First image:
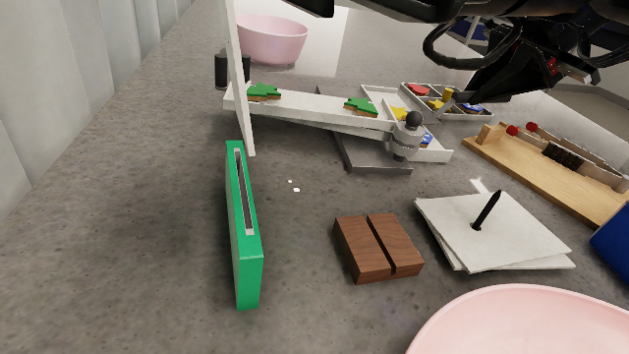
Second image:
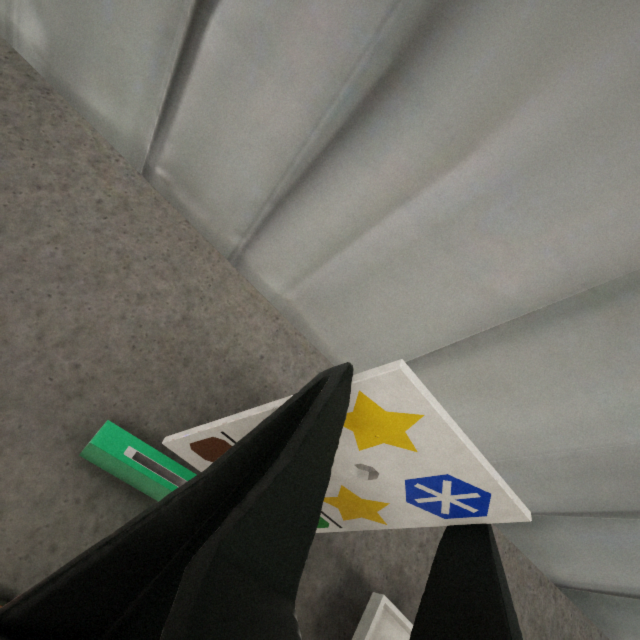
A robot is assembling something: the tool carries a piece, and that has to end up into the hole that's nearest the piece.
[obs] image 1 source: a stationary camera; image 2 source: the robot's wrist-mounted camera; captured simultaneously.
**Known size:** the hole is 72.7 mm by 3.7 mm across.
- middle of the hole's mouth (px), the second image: [200, 494]
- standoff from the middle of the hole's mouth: 37.8 mm
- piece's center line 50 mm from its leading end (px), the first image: [228, 29]
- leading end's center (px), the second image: [230, 489]
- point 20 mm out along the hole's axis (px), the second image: [215, 492]
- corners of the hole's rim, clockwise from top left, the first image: [234, 151], [239, 151], [252, 228], [245, 229]

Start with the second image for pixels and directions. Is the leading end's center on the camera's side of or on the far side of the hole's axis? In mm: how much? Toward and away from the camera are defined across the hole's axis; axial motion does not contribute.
far side, 0.1 mm

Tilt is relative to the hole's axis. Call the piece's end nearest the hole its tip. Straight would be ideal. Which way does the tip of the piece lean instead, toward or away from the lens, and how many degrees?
Toward the lens, 15°

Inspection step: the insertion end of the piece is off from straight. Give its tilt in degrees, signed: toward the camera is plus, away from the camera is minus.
15°
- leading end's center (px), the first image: [244, 130]
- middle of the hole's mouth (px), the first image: [242, 184]

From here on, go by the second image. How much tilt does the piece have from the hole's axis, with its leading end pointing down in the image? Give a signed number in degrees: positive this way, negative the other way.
0
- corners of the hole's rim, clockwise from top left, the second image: [136, 451], [262, 527], [258, 534], [131, 458]
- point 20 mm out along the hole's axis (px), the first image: [243, 157]
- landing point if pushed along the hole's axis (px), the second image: [200, 494]
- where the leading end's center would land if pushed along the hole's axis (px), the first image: [242, 184]
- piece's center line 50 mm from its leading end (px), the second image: [322, 474]
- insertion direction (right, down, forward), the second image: [-0.54, 0.37, 0.75]

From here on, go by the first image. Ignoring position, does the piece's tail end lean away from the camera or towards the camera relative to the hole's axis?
away

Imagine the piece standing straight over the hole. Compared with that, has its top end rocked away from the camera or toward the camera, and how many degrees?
Away from the camera, 11 degrees.
